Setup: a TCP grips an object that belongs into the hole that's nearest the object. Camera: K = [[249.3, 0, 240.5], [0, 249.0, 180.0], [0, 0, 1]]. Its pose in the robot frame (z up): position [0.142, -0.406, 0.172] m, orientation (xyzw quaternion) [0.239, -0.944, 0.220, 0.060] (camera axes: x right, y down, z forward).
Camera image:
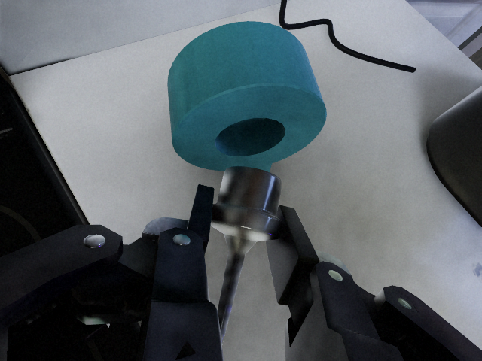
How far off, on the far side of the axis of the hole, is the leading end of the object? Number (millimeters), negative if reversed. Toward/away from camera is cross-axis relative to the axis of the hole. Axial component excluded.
-5.3
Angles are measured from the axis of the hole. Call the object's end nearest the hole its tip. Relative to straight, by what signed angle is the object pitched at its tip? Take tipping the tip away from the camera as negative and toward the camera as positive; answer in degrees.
+4°
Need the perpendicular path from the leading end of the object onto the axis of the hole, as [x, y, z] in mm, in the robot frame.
[-2.9, -2.1, -4.3]
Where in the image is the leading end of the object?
[253, 175]
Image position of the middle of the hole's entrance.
[250, 139]
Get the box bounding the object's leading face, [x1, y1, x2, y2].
[225, 165, 283, 184]
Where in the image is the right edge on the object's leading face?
[283, 181]
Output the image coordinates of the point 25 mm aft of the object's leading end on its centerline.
[241, 232]
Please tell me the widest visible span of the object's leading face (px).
59
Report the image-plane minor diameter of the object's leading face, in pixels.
16
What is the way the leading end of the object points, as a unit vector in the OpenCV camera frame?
[0.22, -0.95, 0.24]
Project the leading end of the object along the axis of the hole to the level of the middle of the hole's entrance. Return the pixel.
[245, 134]
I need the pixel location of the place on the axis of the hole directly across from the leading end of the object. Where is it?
[258, 179]
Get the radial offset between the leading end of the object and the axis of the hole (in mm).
5.6
